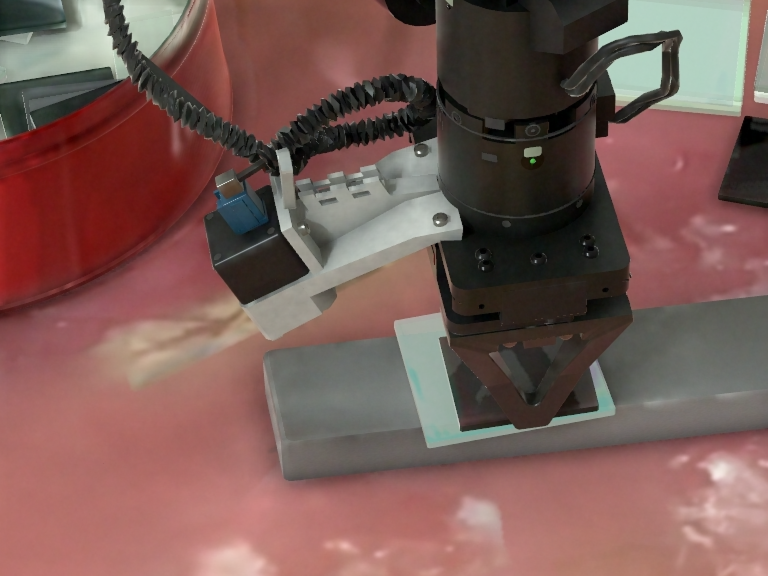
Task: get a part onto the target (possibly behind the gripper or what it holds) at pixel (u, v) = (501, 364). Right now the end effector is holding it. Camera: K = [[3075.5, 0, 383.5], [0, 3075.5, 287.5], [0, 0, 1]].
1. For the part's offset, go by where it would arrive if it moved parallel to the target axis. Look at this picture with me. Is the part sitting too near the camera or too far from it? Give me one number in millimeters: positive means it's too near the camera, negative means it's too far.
+8.9 mm

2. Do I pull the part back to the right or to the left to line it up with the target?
left

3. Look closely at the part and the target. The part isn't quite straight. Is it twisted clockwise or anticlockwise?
clockwise

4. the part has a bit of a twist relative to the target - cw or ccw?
cw

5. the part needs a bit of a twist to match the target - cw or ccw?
ccw
